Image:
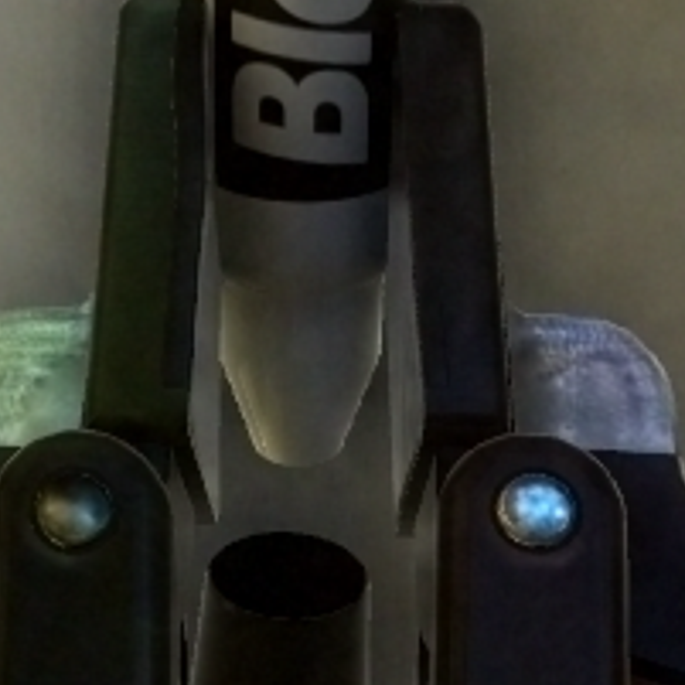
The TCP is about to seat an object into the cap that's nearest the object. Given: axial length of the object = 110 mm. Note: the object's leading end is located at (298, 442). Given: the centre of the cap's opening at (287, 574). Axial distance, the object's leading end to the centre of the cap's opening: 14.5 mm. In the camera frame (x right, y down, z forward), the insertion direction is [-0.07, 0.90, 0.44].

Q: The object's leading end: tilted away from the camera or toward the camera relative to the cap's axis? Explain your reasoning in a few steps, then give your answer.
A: If it were straight, the object would be seen about 61° from end-on
It's seen about 58° from end-on
Its rear end leans 61 - 58 = 3° toward the camera, so its leading end points away from the camera
Answer: away
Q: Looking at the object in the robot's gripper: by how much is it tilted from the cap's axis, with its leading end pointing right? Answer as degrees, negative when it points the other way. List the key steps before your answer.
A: Leading end at (298, 442)
30 mm back along its center line: (301, 134)
If it were straight, that would be at (321, 128)
The difference has a component of 19.3 px left
At about 12.05 px/mm, that's 19.3 / 12.05 = 1.6 mm
Its rear end leans asin(1.6 / 30) = 3° that way, so its leading end points right
Answer: +3
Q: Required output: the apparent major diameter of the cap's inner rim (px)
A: 154
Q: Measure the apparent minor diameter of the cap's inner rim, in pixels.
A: 85
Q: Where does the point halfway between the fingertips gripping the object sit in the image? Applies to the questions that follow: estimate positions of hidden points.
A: (301, 60)
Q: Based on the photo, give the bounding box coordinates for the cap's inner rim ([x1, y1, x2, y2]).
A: [210, 532, 364, 619]
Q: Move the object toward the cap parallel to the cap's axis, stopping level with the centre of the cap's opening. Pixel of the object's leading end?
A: (288, 576)
